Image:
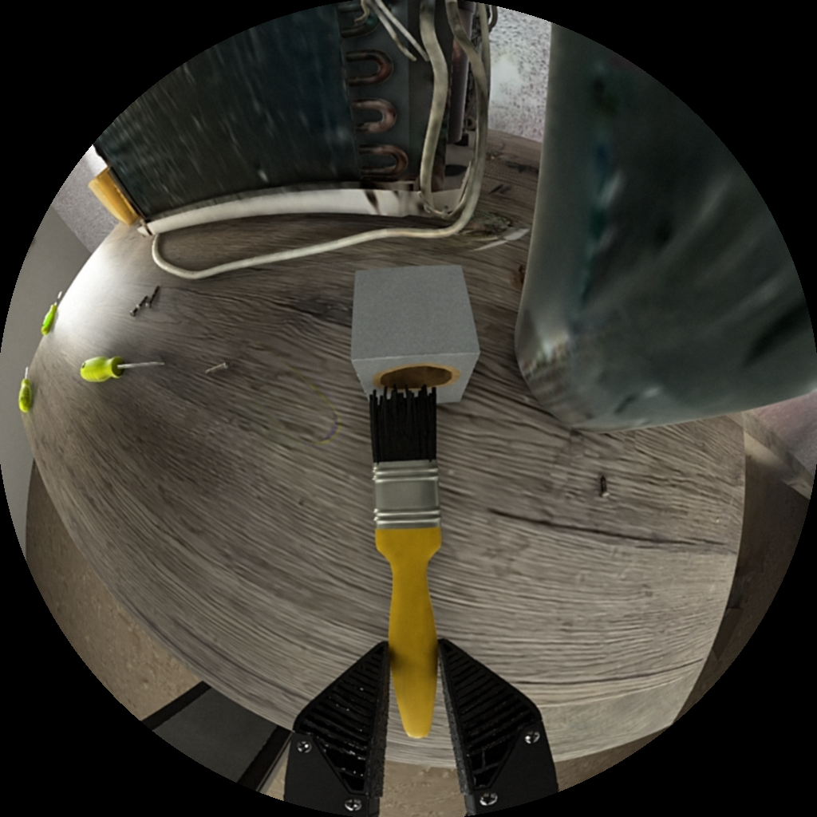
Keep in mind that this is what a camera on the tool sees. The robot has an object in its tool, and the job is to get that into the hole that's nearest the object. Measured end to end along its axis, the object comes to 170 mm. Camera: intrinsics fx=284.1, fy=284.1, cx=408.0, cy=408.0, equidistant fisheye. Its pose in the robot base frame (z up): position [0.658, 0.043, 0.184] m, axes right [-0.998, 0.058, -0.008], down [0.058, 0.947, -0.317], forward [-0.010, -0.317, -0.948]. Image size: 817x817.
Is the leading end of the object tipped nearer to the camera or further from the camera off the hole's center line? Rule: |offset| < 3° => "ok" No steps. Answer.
ok
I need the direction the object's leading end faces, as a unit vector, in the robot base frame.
[-0.02, -1.00, 0.00]
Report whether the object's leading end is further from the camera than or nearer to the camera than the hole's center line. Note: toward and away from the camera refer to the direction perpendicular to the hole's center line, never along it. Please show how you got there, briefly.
Leading end at (401, 389), hole at (415, 378)
Gap along the axis ≈ 4.0 mm
Pushed straight in, it lands at (401, 381)
Its miss has a component of 2.2 px further from the camera
Scale that way ≈ 0.95 px/mm
Offset = 2.2 / 0.95 = 2.3 mm
Answer: Further
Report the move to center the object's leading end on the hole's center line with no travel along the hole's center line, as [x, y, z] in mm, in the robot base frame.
[-6.2, 0.0, 2.4]
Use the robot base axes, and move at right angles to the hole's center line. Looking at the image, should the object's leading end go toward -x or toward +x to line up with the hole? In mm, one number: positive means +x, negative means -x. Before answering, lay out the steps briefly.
Move to the right ≈ 6.3 mm, along [-1.00, 0.00, 0.02]
Move further from the camera ≈ -2.3 mm, along [-0.02, 0.00, -1.00]
x: 6.3 × -1.0 + -2.3 × -0.02 = -6.3 mm
Answer: -6.3
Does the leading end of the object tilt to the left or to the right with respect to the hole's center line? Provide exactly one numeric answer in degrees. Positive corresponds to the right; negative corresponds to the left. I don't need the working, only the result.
1
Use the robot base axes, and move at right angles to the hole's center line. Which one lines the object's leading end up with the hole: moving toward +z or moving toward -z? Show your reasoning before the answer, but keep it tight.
Move to the right ≈ 6.3 mm, along [-1.00, 0.00, 0.02]
Move further from the camera ≈ -2.3 mm, along [-0.02, 0.00, -1.00]
z: 6.3 × 0.02 + -2.3 × -1.0 = 2.4 mm
Answer: +z
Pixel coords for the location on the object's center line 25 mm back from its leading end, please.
(404, 447)
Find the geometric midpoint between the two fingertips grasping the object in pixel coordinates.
(413, 643)
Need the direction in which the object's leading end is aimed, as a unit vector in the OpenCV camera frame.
[-0.04, -0.95, 0.31]
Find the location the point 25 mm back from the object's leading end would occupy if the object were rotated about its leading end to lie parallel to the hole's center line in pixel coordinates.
(405, 447)
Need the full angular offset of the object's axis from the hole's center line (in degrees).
1°
